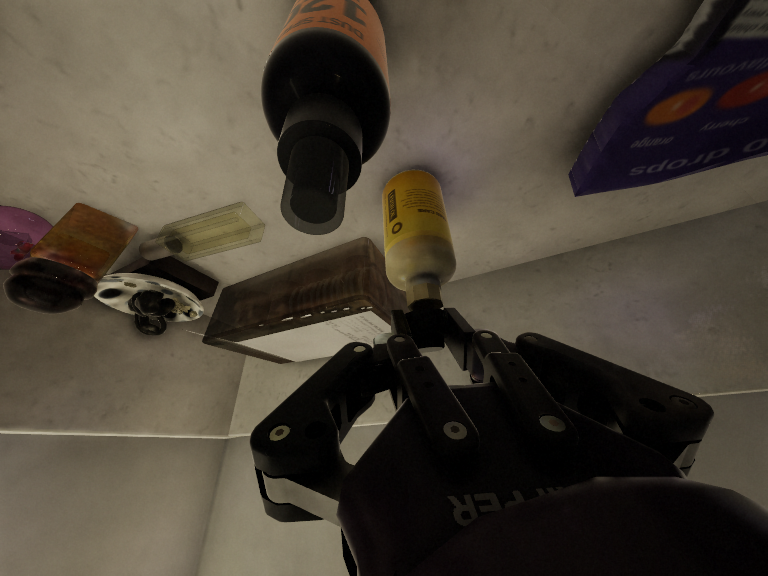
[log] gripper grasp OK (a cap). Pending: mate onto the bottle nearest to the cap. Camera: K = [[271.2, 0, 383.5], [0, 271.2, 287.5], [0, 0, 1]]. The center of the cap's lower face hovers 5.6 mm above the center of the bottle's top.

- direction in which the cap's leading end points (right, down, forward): [-0.07, -0.92, 0.38]
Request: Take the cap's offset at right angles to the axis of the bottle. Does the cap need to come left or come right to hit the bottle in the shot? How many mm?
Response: Right, 1.7 mm
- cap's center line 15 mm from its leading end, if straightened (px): [426, 339]
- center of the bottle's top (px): [425, 306]
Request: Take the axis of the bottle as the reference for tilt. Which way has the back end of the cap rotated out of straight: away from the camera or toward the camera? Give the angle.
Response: Away from the camera, 9°
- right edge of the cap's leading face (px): [446, 312]
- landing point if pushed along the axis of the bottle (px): [422, 307]
